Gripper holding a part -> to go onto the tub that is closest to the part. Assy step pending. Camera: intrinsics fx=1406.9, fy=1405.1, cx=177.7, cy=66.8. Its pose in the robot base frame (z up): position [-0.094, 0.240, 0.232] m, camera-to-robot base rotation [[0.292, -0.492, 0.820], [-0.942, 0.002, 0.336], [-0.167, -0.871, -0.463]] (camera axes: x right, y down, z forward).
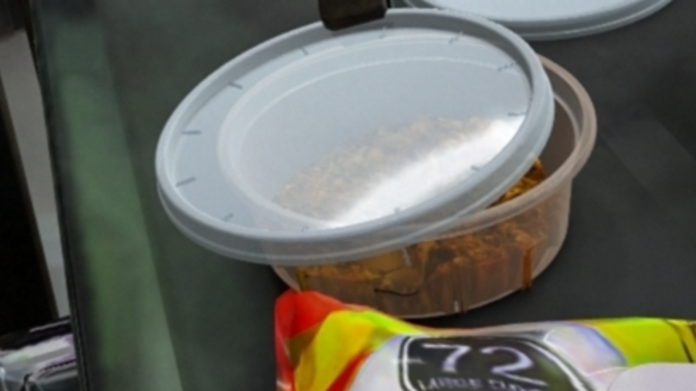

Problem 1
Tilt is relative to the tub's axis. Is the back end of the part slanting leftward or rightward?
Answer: It slants leftward.

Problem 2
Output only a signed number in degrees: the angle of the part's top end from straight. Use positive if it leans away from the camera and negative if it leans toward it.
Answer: -2.1

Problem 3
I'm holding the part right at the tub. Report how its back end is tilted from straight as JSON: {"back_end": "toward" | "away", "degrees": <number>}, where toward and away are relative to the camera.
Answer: {"back_end": "toward", "degrees": 2.1}

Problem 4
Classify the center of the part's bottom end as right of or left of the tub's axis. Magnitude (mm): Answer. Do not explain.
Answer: Left, 15.7 mm

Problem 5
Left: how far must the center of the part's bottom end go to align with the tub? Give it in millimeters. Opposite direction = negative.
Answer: -15.7

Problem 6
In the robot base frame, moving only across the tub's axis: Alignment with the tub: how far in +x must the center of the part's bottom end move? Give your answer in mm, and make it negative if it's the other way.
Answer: 25.5

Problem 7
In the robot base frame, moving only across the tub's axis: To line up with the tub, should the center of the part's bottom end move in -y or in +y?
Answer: -y

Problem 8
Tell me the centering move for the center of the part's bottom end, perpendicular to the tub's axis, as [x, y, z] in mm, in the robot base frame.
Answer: [25.5, -10.0, 0.0]

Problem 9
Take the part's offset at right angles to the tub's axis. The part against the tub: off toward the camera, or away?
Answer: toward the camera

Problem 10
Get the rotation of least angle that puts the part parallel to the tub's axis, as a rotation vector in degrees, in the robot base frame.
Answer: [7, 4, 0]

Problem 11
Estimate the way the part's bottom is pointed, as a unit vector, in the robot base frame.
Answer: [0.07, -0.11, -0.99]

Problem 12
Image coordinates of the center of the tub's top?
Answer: [400, 120]

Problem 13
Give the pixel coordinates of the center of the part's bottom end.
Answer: [349, 133]

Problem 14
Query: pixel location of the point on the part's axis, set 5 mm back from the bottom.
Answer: [345, 119]

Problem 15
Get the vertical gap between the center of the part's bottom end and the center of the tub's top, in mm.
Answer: 10.9 mm

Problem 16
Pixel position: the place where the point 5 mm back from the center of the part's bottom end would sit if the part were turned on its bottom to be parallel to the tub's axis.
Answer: [347, 119]

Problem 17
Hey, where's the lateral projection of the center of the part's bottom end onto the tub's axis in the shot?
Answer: [397, 90]

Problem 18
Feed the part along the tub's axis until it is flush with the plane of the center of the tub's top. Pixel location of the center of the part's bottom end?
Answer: [353, 164]

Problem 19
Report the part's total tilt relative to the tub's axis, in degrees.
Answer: 7.5°

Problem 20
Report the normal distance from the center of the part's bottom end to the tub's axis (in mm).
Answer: 27.4 mm
